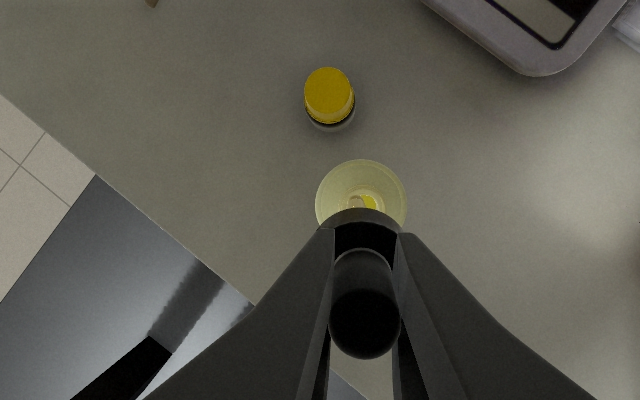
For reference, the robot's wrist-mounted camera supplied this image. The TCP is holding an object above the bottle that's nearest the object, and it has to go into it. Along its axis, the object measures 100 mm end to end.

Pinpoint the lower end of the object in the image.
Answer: [355, 201]
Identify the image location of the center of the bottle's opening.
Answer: [363, 210]
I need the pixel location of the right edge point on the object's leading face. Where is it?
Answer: [363, 201]
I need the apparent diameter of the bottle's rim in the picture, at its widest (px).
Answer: 30 px
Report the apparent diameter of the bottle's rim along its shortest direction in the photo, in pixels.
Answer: 30 px
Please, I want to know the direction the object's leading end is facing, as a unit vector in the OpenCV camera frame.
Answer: [0.06, -0.20, 0.98]
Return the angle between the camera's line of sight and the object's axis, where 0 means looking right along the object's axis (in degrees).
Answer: 12°
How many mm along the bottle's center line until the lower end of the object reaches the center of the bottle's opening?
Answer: Hard to tell from nearly end-on: probably 4 to 23 mm. A side view would settle it.
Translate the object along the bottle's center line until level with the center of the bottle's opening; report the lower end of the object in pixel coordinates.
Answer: [355, 200]
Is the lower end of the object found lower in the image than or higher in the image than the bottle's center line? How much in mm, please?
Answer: Higher, 3.8 mm
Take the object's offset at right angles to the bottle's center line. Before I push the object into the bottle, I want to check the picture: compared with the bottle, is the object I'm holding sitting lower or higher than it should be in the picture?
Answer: higher
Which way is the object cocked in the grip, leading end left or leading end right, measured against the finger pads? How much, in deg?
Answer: 0°
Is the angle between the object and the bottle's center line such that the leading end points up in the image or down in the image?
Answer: Up
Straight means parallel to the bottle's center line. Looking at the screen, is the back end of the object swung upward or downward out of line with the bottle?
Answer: downward
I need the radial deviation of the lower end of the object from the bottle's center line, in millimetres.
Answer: 4.9 mm
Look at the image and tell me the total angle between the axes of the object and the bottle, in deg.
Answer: 9°
